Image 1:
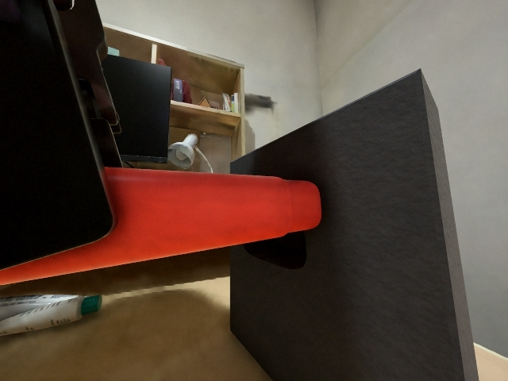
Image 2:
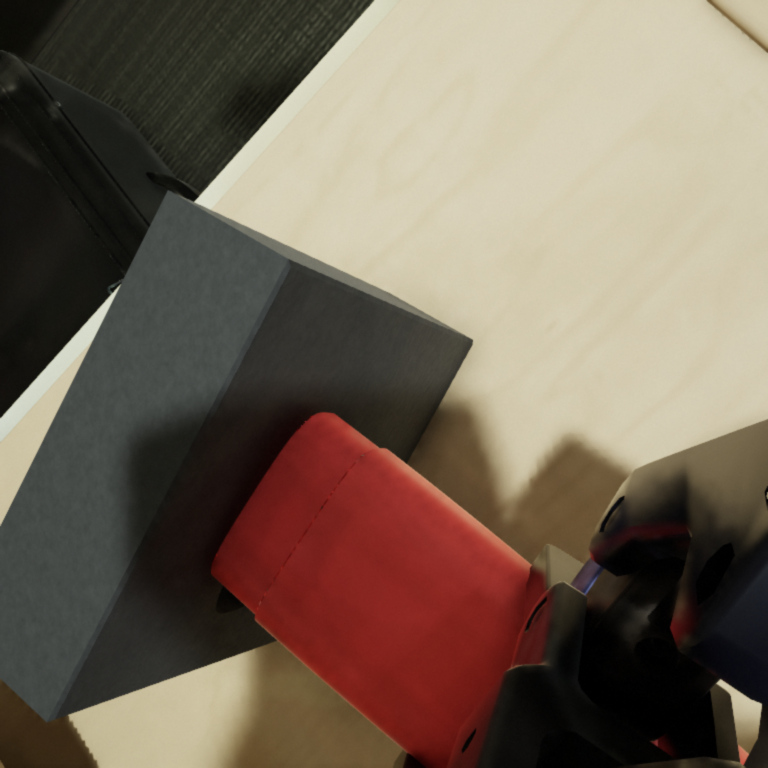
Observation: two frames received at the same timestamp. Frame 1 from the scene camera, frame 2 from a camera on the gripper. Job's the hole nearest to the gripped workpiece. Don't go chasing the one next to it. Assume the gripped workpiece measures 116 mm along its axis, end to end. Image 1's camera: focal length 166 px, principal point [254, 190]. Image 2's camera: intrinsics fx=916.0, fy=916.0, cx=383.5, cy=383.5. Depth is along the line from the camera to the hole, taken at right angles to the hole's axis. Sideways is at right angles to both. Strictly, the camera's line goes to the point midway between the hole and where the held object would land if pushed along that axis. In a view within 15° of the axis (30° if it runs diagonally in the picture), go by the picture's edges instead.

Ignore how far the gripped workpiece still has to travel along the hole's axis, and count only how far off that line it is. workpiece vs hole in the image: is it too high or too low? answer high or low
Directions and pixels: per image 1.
high
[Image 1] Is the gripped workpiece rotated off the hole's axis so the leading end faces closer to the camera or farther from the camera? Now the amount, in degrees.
Closer, 6°
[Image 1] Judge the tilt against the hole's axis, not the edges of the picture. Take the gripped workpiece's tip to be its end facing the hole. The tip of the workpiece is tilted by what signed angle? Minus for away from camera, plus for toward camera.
+6°
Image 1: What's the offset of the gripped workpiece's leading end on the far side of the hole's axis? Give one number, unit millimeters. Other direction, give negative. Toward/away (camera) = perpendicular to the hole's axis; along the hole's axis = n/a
-13
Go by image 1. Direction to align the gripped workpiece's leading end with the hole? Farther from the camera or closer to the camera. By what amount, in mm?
Farther, 13 mm
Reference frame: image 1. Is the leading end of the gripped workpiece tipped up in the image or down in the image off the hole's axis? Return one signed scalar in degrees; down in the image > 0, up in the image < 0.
-1
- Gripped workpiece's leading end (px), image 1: [279, 205]
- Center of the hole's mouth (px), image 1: [267, 239]
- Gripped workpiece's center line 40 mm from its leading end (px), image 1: [174, 211]
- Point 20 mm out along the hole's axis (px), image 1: [229, 245]
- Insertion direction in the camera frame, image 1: [0.80, 0.05, 0.59]
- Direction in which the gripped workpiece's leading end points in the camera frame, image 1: [0.85, 0.01, 0.52]
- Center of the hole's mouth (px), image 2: [274, 529]
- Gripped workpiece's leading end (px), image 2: [272, 492]
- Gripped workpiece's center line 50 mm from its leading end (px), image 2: [466, 656]
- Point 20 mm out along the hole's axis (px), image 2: [344, 580]
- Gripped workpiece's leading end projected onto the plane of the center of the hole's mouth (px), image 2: [262, 486]
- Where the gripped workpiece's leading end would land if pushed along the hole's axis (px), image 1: [284, 205]
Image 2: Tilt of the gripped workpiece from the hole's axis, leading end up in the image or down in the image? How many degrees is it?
Up, 4°
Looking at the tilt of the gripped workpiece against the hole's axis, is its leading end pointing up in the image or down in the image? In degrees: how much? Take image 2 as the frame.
Up, 4°
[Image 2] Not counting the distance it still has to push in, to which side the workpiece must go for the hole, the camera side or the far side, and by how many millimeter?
To the far side, 18 mm.
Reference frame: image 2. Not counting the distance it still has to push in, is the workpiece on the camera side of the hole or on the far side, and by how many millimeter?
On the camera side, 18 mm.
